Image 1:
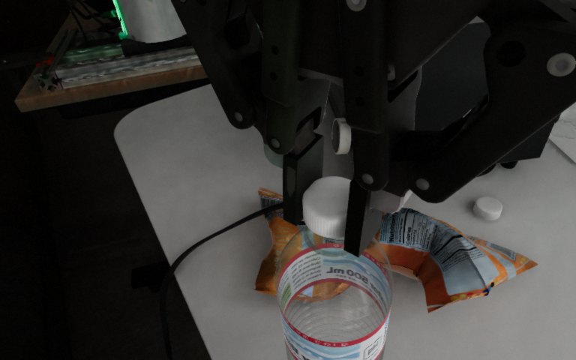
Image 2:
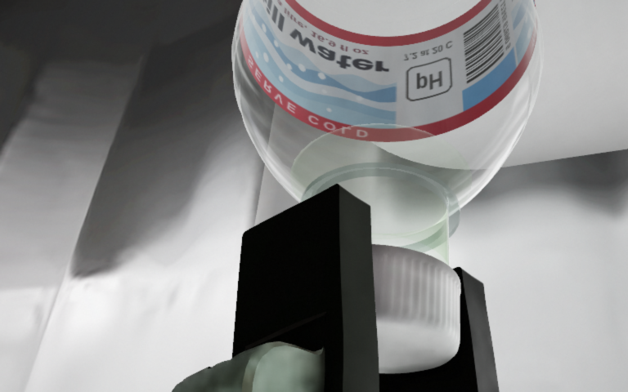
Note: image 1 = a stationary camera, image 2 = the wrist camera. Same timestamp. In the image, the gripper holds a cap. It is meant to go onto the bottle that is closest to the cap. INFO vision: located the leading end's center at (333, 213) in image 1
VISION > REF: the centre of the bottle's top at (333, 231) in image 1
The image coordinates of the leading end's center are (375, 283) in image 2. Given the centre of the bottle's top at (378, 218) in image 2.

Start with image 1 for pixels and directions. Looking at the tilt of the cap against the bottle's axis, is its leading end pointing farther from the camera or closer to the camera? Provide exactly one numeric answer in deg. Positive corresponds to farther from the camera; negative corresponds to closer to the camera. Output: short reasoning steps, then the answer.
If it were straight, the cap would be seen about 44° from end-on
It's seen about 40° from end-on
Its tail end leans 44 - 40 = 4° closer to the camera, so its leading end points farther from the camera
Answer: 4
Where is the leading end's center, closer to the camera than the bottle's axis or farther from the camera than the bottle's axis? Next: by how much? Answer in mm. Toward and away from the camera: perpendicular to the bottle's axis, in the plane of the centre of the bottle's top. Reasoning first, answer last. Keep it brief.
Image 1: leading end at (333, 213), bottle at (333, 231)
Image 2: leading end at (375, 283), bottle at (378, 218)
Let g be the gap along the axis, d the offset away from image 1's camera, and s the offset to the right in image 1
s ≈ 0.1 mm
In image 1 it looks 8.0 mm out along the axis: 0.67 g + 0.75 d = 8.0
In image 2 it looks 10.6 mm out along the axis: 0.83 g - 0.54 d + 0.17 s = 10.6
Solving: g = 12.5 mm, d = -0.5 mm
Answer: 0.5 mm closer
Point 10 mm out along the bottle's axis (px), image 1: (332, 216)
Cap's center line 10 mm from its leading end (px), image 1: (333, 198)
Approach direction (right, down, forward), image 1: [0.08, 0.76, 0.65]
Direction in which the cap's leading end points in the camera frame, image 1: [0.08, 0.71, 0.70]
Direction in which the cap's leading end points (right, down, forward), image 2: [0.10, -0.85, 0.52]
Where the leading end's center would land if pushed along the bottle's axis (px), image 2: (378, 220)
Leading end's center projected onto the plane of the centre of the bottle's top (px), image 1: (333, 232)
